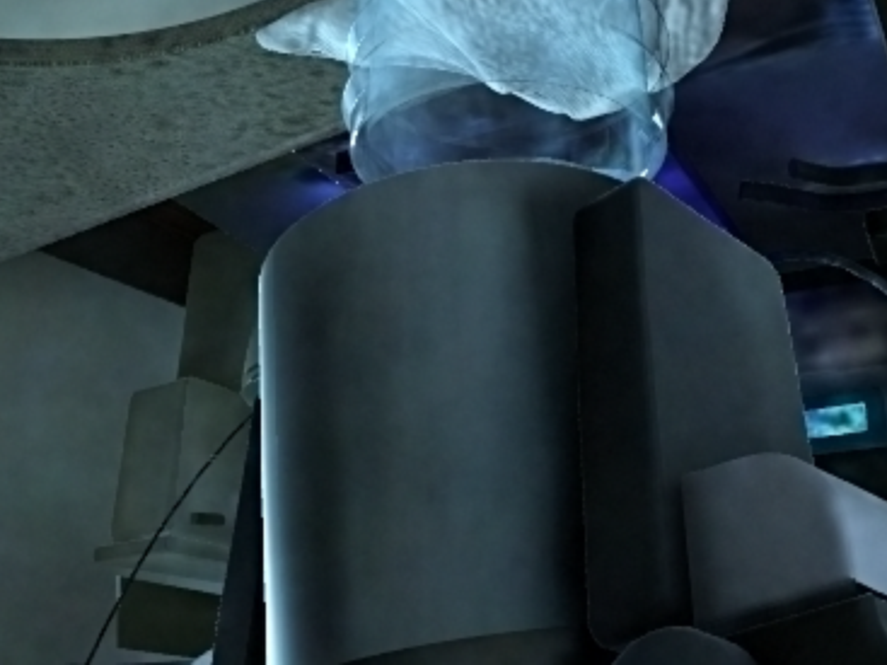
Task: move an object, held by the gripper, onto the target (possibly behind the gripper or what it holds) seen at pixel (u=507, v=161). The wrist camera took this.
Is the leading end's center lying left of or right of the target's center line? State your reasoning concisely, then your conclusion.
Leading end at (474, 274), target at (507, 161)
Gap along the axis ≈ 14.1 mm
Pushed straight on, it lands at (475, 153)
Its miss has a component of 32.0 px left
Scale that way ≈ 9.26 px/mm
Offset = 32.0 / 9.26 = 3.5 mm
=> Left
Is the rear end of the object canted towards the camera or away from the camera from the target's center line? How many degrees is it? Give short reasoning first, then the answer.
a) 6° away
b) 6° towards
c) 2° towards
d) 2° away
If it were straight, the object would be seen about 67° from end-on
It's seen about 61° from end-on
Its rear end leans 67 - 61 = 6° towards the camera, so its leading end points away from the camera
=> b
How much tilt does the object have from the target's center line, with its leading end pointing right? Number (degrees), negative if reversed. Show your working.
Leading end at (474, 274)
30 mm back along its center line: (503, 573)
If it were straight, that would be at (470, 582)
The difference has a component of 33.0 px right
At about 11.23 px/mm, that's 33.0 / 11.23 = 2.9 mm
Its rear end leans asin(2.9 / 30) = 6° that way, so its leading end points left
=> -6
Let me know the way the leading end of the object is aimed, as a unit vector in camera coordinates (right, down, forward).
[-0.11, -0.84, 0.53]
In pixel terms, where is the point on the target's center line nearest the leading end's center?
(507, 281)
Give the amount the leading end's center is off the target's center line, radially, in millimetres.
3.8 mm
